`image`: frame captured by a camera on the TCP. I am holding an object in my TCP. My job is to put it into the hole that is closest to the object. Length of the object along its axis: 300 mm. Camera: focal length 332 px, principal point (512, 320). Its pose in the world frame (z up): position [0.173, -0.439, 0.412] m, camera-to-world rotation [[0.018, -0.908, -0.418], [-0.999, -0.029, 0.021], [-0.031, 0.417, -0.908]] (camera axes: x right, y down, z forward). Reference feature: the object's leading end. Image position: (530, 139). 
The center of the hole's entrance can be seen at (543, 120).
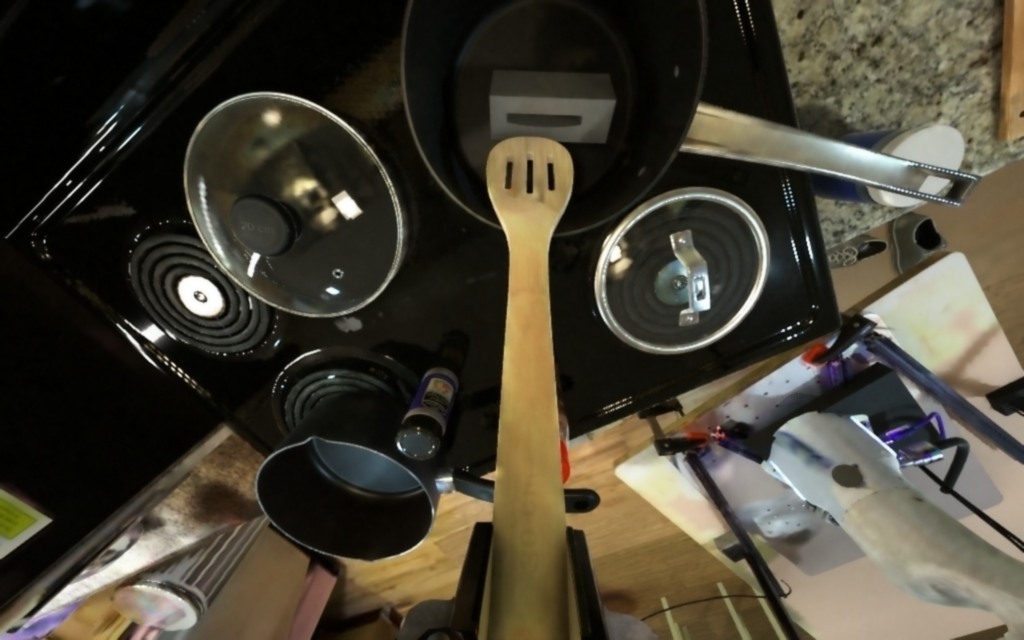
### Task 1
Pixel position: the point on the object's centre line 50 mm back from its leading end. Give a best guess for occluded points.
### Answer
(530, 179)
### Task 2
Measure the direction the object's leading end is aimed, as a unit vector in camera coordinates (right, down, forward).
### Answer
[0.04, -0.83, 0.56]
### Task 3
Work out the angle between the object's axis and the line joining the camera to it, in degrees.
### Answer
27°
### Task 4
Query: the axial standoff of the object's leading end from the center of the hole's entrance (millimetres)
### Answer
6.6 mm
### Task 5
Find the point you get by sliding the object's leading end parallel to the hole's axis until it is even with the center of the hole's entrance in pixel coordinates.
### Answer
(530, 135)
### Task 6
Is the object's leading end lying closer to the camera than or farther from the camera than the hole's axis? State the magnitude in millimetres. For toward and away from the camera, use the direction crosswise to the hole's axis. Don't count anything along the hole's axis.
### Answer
farther, 9.6 mm
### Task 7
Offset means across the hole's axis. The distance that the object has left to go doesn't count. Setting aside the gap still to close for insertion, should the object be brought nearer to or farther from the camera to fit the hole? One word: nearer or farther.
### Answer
nearer
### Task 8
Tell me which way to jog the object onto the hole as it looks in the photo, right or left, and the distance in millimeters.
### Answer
Right, 10.0 millimeters
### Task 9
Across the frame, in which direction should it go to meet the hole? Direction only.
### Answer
right
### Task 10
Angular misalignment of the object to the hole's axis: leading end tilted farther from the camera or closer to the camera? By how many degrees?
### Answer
0°
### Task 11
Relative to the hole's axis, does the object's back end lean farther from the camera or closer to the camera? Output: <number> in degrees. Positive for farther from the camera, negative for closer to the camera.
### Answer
0
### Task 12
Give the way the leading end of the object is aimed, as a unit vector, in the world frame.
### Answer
[0.51, 0.00, -0.86]
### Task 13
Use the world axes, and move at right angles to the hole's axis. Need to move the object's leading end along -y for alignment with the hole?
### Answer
yes
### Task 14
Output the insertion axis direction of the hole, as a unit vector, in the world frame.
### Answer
[0.52, 0.00, -0.85]
